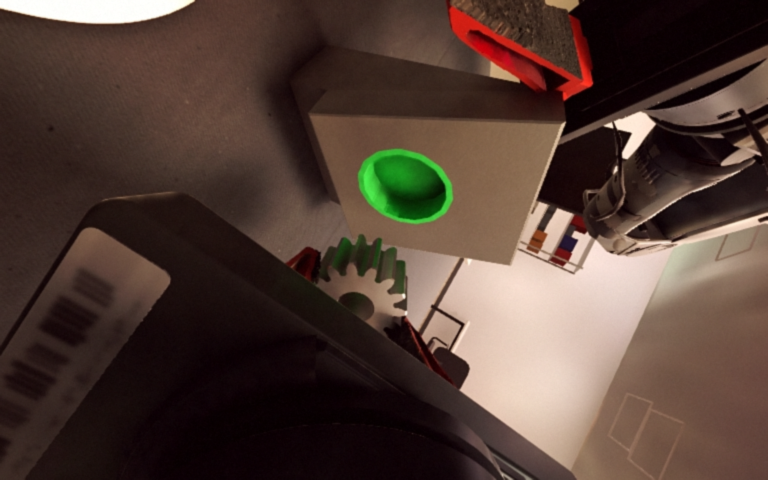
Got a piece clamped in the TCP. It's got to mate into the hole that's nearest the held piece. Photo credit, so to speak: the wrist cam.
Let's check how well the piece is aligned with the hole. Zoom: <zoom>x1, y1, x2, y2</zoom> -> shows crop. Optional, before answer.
<zoom>270, 110, 550, 390</zoom>
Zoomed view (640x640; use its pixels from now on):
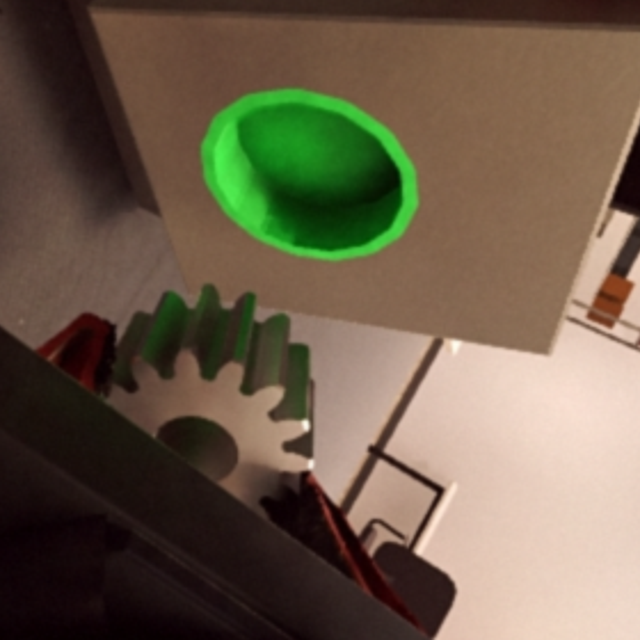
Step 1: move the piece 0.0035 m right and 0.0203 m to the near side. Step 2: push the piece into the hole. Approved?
No. Tilt the piece's back end 5° left and 29° to the far side, pivoting on its leading end. Then make that move, and push it straight in.
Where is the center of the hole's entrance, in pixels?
[305, 184]
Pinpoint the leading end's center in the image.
[214, 372]
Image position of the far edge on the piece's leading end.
[191, 445]
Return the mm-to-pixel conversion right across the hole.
4.5
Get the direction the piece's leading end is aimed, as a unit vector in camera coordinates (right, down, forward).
[0.08, -0.46, 0.89]
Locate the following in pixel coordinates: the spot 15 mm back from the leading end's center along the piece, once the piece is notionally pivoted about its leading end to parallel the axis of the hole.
[189, 434]
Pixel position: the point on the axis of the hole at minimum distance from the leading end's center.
[248, 333]
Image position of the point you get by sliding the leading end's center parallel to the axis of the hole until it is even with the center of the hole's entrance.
[270, 233]
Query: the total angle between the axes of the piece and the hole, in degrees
29
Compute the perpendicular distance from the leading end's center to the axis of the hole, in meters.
0.0206
